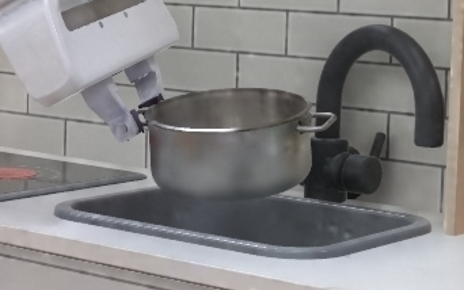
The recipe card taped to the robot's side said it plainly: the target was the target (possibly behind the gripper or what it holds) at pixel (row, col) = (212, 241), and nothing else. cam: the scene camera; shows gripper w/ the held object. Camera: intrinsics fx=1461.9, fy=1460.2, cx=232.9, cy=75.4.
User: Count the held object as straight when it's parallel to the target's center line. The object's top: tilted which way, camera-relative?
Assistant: Toward the camera.
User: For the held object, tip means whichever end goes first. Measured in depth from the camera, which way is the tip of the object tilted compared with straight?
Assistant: Away from the camera
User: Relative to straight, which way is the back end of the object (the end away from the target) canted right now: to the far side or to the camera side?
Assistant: Camera side
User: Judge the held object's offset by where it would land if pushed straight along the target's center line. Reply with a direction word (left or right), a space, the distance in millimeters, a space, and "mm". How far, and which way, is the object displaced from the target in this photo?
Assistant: left 7.4 mm
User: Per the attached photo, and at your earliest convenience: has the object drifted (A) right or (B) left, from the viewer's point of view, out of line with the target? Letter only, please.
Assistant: B
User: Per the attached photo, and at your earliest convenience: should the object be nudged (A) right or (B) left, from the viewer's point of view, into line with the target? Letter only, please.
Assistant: A
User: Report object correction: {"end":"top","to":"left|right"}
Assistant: {"end":"top","to":"right"}
